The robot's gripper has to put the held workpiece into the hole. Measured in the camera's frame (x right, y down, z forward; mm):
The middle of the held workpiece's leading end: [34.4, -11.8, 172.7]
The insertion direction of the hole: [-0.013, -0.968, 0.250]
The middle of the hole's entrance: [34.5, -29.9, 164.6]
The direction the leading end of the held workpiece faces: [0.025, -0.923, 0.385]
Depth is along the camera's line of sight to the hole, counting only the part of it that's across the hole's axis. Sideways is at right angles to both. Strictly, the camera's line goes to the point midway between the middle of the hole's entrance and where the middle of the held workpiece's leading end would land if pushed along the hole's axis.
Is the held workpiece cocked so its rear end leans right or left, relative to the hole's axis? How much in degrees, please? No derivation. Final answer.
0 degrees
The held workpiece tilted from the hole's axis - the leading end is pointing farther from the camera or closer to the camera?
Farther
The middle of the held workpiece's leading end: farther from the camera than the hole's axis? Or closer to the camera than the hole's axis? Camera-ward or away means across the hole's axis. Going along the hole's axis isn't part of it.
Farther
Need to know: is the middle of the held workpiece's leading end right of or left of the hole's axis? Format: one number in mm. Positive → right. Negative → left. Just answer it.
-3
